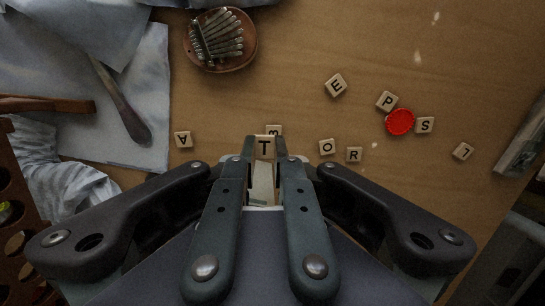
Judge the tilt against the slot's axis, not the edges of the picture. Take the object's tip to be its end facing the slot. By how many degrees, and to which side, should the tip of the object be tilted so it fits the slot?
12° to the left
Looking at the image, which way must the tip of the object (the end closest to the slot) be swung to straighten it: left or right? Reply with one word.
left
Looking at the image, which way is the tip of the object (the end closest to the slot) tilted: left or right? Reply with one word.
right
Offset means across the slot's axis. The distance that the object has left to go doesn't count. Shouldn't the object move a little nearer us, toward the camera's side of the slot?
Yes
